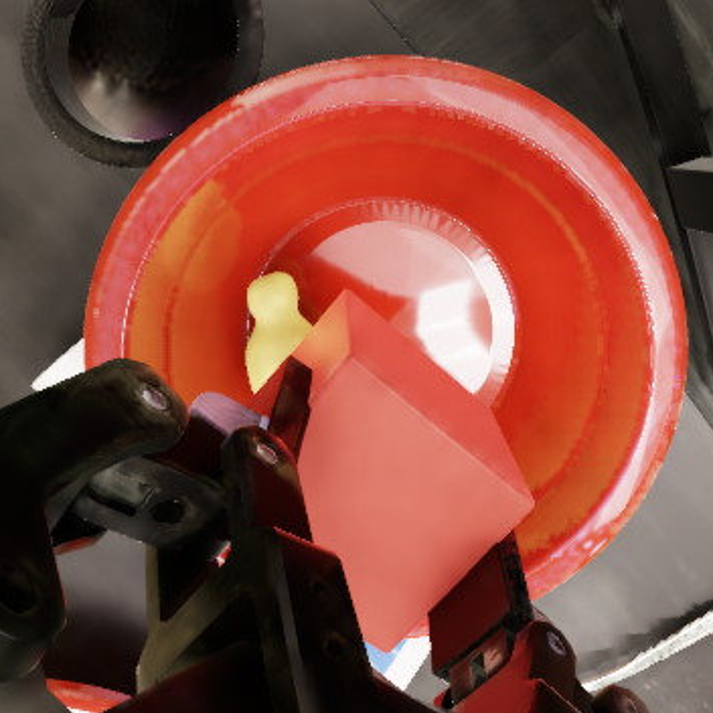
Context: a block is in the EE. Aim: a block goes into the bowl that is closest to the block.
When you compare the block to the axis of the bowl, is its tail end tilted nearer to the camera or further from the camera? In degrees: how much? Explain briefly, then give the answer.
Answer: Leading end at (360, 421)
30 mm back along its center line: (363, 479)
If it were straight, that would be at (363, 469)
The difference has a component of 9.9 px further from the camera
At about 4.33 px/mm, that's 9.9 / 4.33 = 2.3 mm
Its tail end leans asin(2.3 / 30) = 4° that way, so its leading end points nearer to the camera
Final answer: 4° further
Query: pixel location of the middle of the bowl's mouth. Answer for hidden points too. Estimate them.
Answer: (389, 384)
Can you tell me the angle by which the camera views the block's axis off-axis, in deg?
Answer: 24
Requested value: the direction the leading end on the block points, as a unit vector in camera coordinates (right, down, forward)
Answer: [-0.07, -0.32, 0.95]
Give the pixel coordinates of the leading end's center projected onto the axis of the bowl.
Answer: (395, 415)
